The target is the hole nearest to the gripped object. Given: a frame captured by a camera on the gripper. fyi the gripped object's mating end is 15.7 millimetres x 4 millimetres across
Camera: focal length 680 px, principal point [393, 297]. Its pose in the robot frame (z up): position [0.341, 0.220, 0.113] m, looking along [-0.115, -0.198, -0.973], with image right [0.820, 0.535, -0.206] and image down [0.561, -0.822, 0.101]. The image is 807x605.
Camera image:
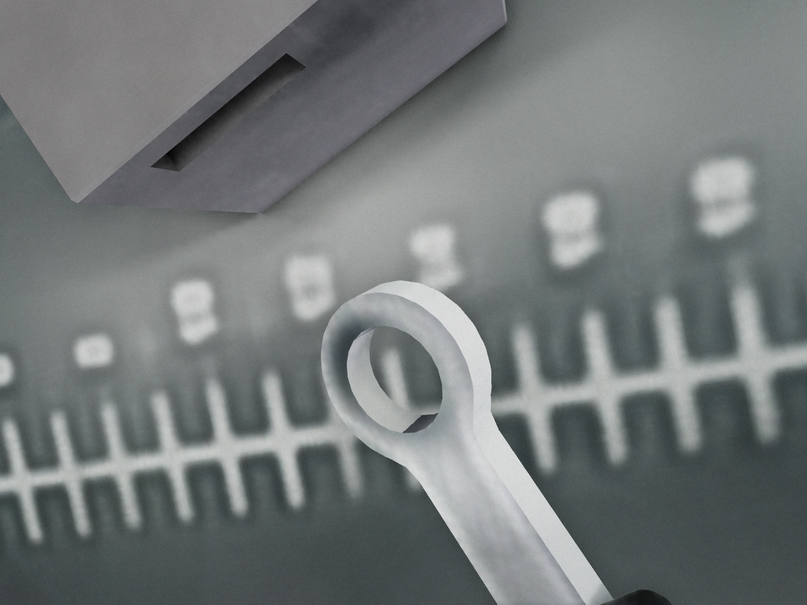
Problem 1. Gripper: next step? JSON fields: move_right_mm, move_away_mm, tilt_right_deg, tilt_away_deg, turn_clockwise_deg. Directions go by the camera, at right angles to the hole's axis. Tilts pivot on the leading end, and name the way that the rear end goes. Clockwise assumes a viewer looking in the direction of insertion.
{"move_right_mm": -0.3, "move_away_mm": 2.7, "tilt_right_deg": 1, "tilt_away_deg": 1, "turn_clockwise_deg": 21}
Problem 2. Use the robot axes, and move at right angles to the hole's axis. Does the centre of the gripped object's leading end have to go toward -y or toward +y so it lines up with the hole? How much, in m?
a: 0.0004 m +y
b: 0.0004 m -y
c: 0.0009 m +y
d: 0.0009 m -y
d
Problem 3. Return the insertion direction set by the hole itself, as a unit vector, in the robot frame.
[-0.93, 0.37, 0.00]
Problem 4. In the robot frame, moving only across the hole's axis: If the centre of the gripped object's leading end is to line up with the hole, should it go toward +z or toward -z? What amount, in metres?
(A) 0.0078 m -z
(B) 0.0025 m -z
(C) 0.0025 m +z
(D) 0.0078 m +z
B
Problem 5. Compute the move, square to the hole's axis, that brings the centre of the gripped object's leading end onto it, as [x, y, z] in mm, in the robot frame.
[-0.4, -0.9, -2.5]
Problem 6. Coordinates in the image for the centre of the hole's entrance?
[229, 116]
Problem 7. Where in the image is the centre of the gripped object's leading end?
[356, 297]
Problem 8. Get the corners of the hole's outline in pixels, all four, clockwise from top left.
[150, 166], [286, 53], [306, 67], [179, 171]
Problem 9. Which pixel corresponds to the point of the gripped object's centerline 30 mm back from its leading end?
[536, 573]
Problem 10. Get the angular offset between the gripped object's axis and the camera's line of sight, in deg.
85°
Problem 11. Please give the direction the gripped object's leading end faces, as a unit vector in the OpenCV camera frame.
[-0.55, -0.83, 0.05]
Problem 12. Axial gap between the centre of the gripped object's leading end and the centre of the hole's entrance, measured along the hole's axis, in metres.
0.0219 m
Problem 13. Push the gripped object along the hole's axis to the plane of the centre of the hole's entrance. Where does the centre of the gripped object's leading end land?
[225, 105]
